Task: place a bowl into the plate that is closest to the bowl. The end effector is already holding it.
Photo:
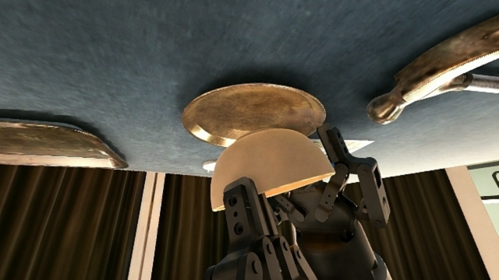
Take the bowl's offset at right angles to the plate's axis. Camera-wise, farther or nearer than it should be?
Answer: Farther
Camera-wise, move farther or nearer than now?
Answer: Nearer
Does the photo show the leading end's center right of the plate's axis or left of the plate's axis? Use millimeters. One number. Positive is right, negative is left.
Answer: +2.3
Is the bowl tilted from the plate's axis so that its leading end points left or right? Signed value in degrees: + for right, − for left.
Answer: -15
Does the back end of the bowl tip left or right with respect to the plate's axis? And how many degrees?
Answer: Right, 15 degrees
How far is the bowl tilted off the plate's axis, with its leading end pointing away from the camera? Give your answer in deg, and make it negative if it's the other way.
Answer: -2
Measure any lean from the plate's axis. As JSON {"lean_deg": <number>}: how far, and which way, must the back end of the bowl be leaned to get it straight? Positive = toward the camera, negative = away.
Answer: {"lean_deg": 2}
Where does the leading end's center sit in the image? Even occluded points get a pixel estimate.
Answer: [256, 138]
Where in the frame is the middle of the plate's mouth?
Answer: [253, 127]
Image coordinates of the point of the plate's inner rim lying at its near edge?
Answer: [251, 86]
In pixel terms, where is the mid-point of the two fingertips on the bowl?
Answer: [244, 193]
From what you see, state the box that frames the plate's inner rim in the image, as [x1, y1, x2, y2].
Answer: [186, 86, 321, 148]
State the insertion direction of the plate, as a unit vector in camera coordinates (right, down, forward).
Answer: [-0.02, -0.93, 0.37]
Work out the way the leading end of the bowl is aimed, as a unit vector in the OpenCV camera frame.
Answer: [-0.28, -0.90, 0.33]
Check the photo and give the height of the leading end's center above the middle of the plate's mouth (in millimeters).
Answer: 9.3 mm
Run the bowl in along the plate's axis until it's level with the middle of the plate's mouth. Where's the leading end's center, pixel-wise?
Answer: [256, 130]
